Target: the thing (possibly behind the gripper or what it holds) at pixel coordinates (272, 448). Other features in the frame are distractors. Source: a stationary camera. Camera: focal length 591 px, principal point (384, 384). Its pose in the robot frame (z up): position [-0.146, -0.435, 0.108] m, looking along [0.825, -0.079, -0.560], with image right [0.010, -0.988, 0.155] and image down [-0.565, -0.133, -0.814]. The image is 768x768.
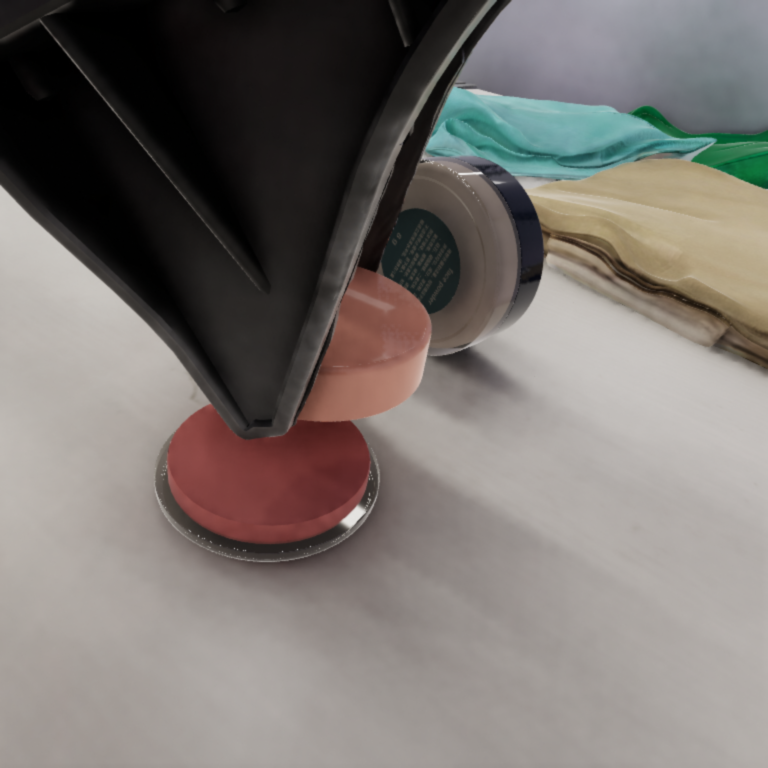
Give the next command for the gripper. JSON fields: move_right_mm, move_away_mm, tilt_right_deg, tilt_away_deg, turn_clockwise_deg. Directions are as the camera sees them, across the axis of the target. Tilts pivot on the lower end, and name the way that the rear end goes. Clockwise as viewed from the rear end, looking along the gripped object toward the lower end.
{"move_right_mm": -8.3, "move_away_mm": -17.8, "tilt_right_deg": 0, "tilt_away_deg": 1, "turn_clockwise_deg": 0}
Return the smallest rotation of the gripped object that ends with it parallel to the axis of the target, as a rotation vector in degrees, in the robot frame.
[0, 0, 0]
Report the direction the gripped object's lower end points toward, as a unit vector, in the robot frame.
[0.01, 0.01, -1.00]
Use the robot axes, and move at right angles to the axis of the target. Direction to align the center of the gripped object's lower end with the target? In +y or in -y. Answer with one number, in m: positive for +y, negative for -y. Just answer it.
+0.007
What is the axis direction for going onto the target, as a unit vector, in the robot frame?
[0.00, 0.00, -1.00]
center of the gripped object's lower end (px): (314, 351)
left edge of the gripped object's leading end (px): (201, 340)
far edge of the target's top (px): (279, 390)
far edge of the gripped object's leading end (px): (317, 300)
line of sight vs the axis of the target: 48.5°
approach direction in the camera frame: [-0.15, 0.81, 0.56]
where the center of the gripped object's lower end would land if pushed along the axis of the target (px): (308, 407)
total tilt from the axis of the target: 0.6°
